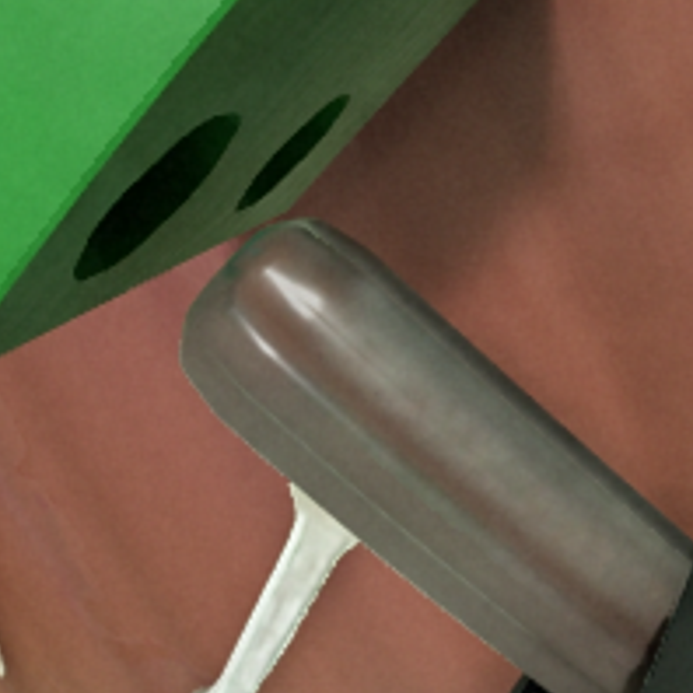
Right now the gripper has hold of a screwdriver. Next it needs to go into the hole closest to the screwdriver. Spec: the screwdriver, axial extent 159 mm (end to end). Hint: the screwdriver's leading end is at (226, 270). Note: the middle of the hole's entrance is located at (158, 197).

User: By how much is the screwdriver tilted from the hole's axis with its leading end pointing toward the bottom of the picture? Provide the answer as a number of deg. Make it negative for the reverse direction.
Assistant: 1
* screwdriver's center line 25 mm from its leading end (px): (431, 456)
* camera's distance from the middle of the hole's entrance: 9.5 cm
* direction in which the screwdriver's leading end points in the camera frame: [-0.74, -0.67, 0.03]
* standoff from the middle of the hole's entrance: 9.4 mm
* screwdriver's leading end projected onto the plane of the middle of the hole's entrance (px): (155, 199)
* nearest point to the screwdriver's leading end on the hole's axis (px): (229, 268)
